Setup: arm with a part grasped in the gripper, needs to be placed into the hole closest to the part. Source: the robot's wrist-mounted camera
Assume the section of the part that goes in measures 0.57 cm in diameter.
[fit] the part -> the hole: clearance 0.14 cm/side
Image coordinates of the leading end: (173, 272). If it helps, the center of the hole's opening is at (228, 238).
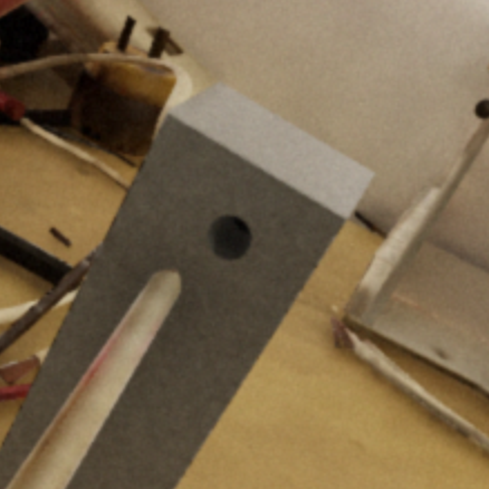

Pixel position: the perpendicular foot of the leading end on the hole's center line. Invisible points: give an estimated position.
(218, 249)
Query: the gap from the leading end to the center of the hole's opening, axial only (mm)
7.9
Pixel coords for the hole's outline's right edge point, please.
(251, 240)
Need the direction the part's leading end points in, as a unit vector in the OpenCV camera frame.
[0.26, -0.44, 0.86]
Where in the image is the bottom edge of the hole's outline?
(227, 260)
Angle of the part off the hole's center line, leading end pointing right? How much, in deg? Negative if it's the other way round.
-6
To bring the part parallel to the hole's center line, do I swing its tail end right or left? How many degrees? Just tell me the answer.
6 degrees left
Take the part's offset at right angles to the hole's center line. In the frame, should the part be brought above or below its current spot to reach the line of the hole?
Above
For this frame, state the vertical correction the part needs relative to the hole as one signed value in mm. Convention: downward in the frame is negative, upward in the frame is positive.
+5.2 mm
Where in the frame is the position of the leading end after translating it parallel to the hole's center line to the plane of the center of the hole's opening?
(185, 260)
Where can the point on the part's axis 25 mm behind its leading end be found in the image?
(144, 318)
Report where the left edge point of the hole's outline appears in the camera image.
(206, 235)
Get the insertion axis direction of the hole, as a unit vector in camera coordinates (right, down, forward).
[0.35, -0.42, 0.83]
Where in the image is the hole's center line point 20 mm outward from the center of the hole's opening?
(200, 269)
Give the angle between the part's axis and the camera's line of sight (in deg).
20
